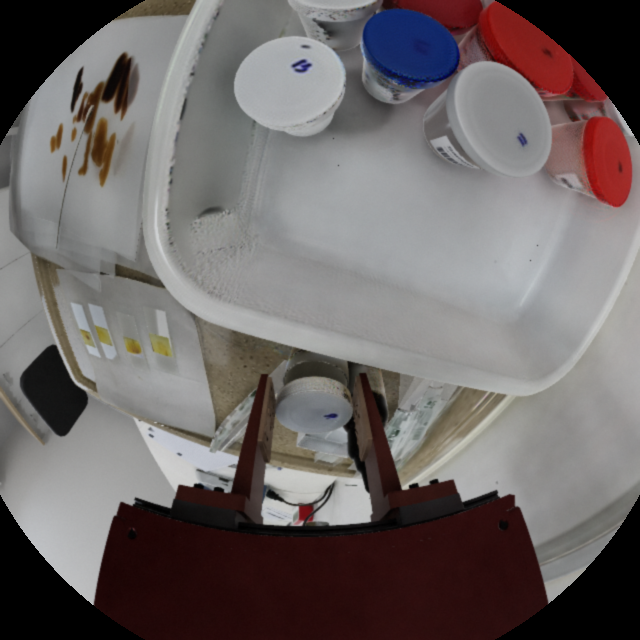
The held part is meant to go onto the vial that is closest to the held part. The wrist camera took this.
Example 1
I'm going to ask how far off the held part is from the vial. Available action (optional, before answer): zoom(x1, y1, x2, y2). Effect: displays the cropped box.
zoom(250, 310, 390, 450)
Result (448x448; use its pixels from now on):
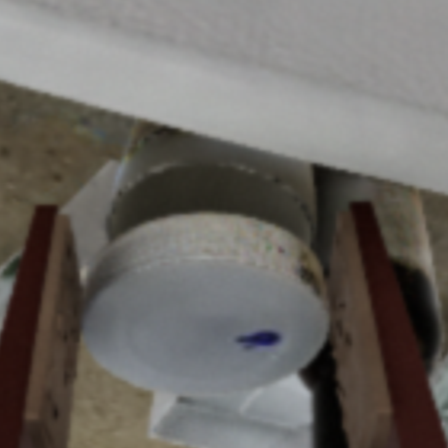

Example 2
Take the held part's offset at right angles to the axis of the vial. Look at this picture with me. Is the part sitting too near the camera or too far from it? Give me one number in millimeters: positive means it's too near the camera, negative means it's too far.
-3.8 mm

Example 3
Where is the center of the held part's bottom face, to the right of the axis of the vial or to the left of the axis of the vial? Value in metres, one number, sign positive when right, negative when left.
-0.0003

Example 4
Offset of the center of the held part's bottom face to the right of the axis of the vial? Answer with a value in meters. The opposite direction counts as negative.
-0.0003

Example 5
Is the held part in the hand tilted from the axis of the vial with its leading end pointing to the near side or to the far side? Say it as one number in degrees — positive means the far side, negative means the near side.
-2

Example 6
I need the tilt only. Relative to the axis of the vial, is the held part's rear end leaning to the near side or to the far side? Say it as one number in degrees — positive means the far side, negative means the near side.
2

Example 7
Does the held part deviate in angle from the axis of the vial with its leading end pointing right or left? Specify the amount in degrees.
left, 5 degrees

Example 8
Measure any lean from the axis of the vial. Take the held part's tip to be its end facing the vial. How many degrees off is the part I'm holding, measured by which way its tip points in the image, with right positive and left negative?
-5°
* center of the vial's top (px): (210, 240)
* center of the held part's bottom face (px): (204, 292)
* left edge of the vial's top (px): (105, 229)
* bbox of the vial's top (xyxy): [105, 160, 316, 305]
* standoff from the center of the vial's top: 0.0097 m
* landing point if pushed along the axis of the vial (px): (208, 253)
